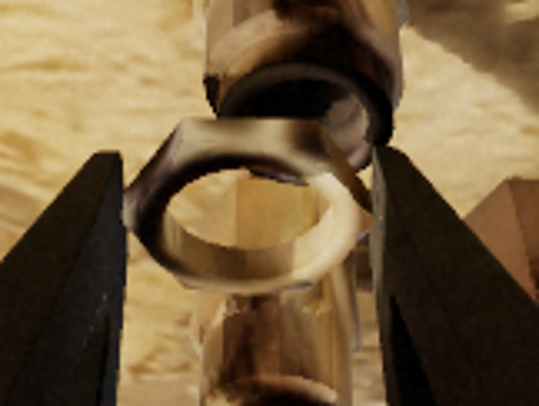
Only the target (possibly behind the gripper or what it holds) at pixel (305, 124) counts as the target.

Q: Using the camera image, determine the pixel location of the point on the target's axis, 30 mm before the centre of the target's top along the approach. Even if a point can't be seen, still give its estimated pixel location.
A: x=317, y=381
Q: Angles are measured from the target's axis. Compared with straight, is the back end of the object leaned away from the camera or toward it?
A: Away from the camera
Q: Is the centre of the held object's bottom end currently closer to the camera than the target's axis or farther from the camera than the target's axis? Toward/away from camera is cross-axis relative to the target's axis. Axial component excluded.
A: Farther
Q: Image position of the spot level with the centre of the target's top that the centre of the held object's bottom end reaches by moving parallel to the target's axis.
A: x=249, y=148
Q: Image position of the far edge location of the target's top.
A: x=304, y=186
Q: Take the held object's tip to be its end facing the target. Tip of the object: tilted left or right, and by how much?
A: Left by 2°
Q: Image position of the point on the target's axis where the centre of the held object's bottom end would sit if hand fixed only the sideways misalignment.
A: x=307, y=170
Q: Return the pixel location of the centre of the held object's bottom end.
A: x=248, y=195
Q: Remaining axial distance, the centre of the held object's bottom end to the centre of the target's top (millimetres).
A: 7 mm
